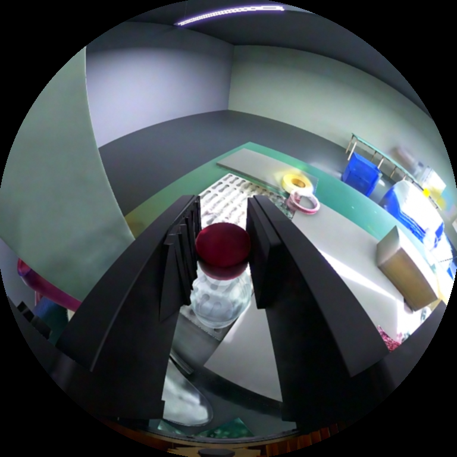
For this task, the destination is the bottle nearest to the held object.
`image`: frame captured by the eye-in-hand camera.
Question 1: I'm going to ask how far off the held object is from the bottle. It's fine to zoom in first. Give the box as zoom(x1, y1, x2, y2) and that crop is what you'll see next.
zoom(150, 210, 260, 320)
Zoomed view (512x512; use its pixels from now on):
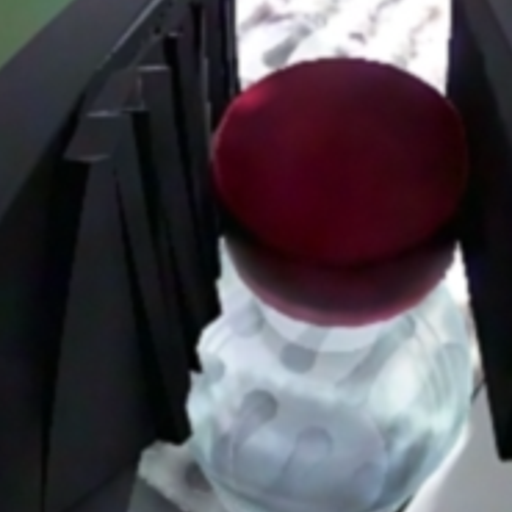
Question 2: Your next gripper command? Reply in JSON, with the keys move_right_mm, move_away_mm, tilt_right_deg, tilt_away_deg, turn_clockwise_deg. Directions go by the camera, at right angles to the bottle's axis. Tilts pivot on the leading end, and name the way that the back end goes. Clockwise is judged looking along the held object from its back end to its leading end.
{"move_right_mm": -0.4, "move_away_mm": 5.5, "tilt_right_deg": 4, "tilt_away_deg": -1, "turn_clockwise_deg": 0}
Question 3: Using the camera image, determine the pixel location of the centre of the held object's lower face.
(341, 224)
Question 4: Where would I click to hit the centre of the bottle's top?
(331, 280)
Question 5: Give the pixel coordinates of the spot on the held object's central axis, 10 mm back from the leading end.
(341, 171)
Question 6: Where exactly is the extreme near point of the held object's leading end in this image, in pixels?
(328, 331)
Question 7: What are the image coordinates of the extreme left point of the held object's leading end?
(226, 213)
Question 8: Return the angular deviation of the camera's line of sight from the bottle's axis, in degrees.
25°
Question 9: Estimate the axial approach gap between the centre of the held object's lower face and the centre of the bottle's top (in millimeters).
25.8 mm
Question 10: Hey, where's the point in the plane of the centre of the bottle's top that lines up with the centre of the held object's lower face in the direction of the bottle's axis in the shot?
(330, 315)
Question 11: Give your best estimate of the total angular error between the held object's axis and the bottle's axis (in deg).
4°
